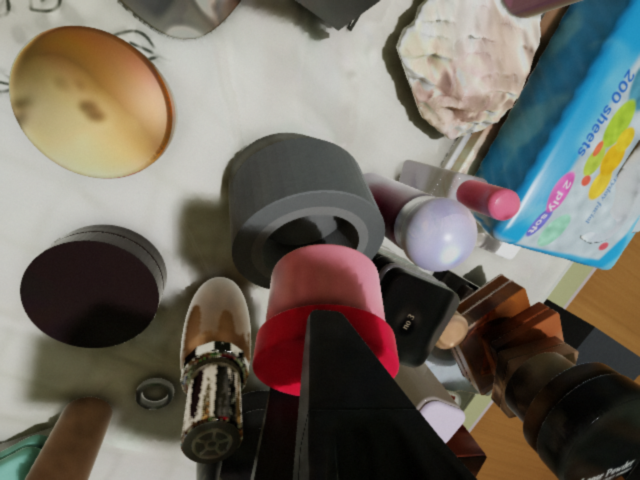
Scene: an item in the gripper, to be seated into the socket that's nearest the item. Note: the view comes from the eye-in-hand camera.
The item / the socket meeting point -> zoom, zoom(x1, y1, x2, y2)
zoom(210, 110, 440, 340)
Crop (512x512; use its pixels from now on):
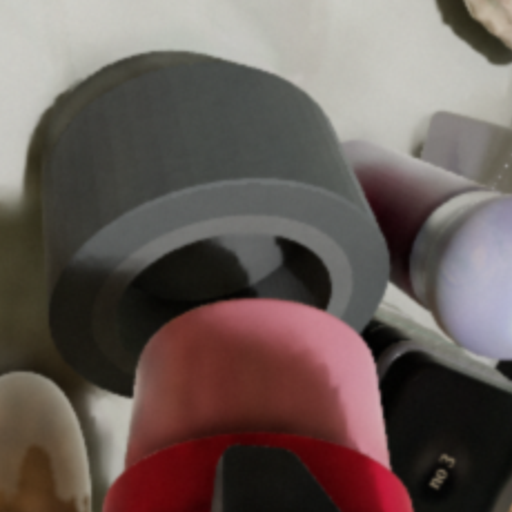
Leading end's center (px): (256, 376)
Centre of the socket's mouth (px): (225, 311)
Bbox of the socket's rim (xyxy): [114, 233, 331, 375]
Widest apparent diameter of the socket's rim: 220 px
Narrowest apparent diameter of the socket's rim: 136 px
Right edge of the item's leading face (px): (374, 365)
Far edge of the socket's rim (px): (241, 369)
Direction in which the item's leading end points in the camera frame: [0.01, -0.72, 0.70]
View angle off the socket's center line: 52 degrees
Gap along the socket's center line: 27.1 mm
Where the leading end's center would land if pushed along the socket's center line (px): (230, 279)
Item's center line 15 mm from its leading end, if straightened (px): (272, 439)
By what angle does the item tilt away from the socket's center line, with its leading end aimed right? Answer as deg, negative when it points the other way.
+11
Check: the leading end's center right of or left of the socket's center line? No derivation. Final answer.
Right
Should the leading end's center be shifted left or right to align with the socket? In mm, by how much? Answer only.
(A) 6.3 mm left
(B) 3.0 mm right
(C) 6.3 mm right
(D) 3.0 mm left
D
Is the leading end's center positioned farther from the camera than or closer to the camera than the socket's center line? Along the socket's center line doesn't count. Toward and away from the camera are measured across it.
Closer
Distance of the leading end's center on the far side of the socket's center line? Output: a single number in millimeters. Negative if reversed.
-11.2
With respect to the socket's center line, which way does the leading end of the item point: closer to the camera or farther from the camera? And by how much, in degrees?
Farther, 6 degrees
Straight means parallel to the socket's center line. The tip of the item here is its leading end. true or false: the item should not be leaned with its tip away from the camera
true
